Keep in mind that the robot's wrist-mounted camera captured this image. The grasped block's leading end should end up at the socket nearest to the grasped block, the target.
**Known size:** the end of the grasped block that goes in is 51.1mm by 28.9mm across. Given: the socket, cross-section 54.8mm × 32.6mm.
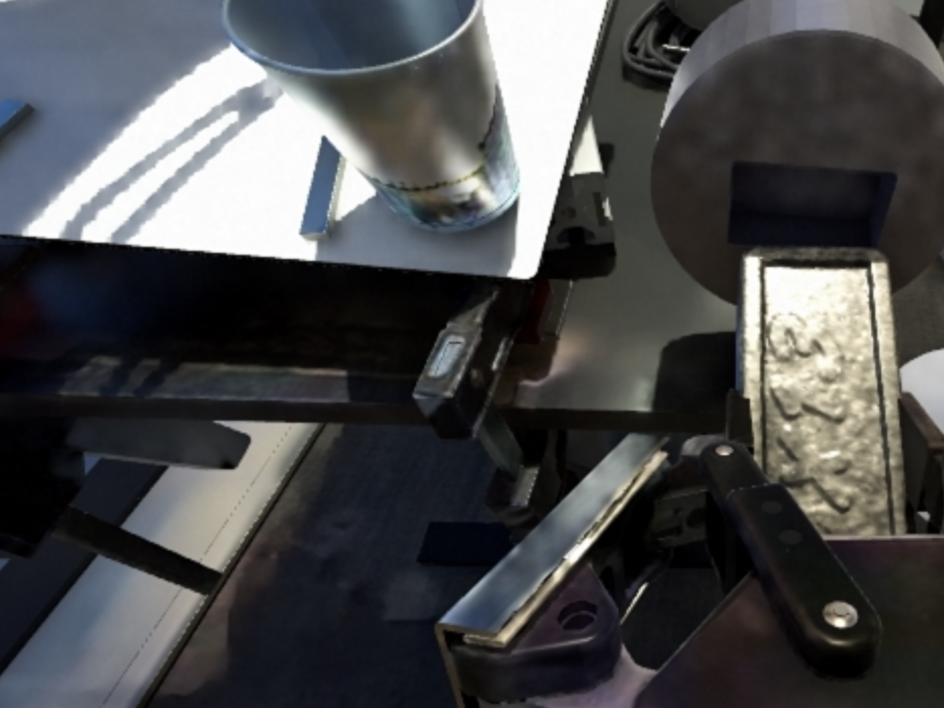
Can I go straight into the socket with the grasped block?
No. Tilt the grasped block's back end 16.2° nearer to the camera, pivoting on its leading end. Shift the grasped block 17.3 mm nearer to the camera. Then push it straight in.
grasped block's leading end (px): [808, 266]
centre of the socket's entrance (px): [807, 210]
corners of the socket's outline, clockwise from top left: [728, 158], [899, 173], [874, 254], [726, 243]
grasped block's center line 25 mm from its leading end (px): [811, 328]
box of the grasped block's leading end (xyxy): [746, 240, 879, 288]
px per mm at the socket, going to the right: 2.9
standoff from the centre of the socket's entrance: 8.0 mm
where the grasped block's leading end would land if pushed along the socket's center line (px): [808, 251]
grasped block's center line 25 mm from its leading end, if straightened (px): [810, 316]
